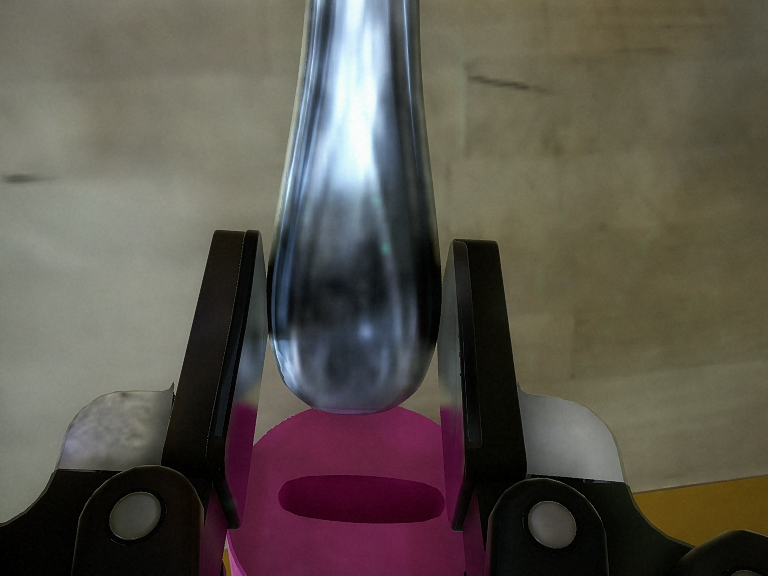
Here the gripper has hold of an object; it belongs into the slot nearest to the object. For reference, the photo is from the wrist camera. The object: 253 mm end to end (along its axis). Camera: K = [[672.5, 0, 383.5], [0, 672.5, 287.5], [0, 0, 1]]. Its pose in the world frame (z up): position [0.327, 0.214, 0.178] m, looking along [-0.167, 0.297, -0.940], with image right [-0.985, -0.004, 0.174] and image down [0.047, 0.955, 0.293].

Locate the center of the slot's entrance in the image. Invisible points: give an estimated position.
(362, 498)

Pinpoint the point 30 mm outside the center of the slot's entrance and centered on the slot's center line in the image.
(369, 390)

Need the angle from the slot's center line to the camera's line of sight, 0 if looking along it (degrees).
35°

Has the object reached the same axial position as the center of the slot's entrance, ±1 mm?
no

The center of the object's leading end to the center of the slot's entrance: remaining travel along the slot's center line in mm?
22.3 mm

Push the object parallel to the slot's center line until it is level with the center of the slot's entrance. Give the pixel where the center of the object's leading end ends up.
(346, 489)

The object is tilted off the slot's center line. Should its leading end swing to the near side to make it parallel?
no

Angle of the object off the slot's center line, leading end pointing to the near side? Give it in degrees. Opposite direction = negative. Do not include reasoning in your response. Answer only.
9

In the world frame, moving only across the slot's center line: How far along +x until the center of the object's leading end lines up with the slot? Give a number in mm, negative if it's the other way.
-2.8

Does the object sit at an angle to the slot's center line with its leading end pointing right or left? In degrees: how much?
right, 1°

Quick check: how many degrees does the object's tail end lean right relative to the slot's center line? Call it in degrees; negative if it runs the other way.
-1

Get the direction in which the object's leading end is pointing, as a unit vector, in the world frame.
[0.01, 0.98, -0.20]

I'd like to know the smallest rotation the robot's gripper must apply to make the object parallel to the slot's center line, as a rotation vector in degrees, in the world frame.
[-9, 0, 1]

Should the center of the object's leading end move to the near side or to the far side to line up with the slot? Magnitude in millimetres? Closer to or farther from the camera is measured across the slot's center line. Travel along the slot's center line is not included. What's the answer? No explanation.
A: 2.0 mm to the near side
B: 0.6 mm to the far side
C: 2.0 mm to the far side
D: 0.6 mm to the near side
A

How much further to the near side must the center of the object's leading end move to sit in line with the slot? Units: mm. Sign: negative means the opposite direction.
2.0

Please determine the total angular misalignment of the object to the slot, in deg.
9°
